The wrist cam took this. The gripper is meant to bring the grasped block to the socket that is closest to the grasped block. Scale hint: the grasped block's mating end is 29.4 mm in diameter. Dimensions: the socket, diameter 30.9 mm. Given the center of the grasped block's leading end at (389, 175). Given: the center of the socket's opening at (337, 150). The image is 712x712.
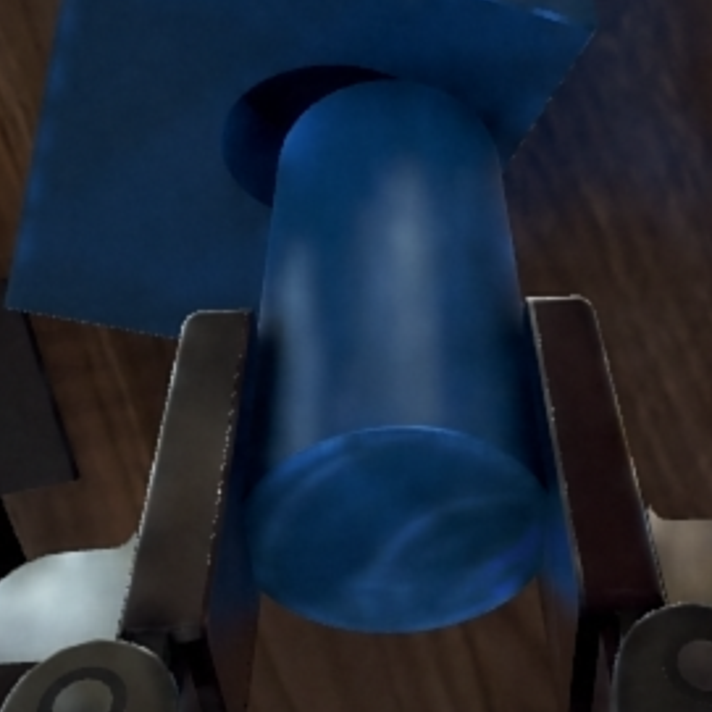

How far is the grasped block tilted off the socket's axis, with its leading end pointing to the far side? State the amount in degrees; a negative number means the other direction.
14
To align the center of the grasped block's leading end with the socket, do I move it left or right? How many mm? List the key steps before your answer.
Leading end at (389, 175), socket at (337, 150)
Gap along the axis ≈ 4.1 mm
Pushed straight in, it lands at (389, 152)
Its miss has a component of 51.7 px right
Scale that way ≈ 7.43 px/mm
Offset = 51.7 / 7.43 = 7.0 mm
Final answer: Left, 7.0 mm
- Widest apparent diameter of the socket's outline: 231 px
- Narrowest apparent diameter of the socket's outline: 158 px
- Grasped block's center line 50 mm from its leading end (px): (395, 459)
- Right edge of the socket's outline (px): (452, 152)
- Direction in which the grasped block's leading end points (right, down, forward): [-0.06, -0.61, 0.79]
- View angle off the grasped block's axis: 34 degrees
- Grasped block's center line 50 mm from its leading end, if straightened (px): (393, 527)
